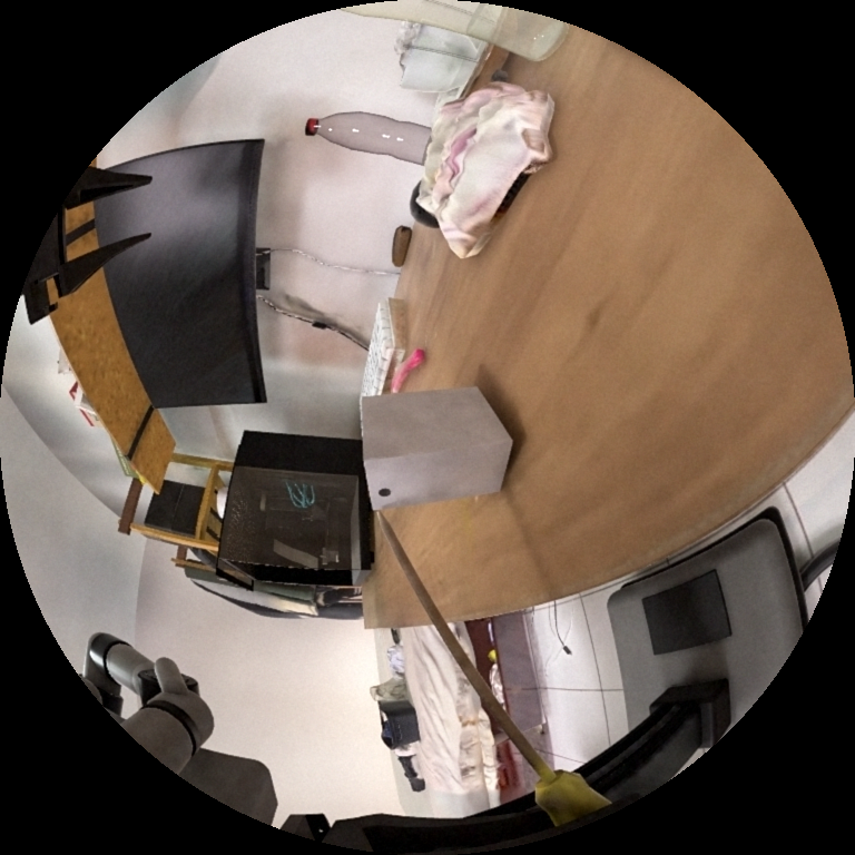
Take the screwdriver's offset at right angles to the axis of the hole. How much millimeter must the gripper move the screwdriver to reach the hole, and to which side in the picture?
3.4 mm to the right
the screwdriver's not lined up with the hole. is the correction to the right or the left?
to the right
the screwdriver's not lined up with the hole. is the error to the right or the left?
to the left
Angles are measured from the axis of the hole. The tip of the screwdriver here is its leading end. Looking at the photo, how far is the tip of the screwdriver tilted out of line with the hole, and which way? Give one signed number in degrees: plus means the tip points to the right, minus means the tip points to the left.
-17°
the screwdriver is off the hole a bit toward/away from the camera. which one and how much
away, 10.2 mm
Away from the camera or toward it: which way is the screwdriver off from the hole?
away
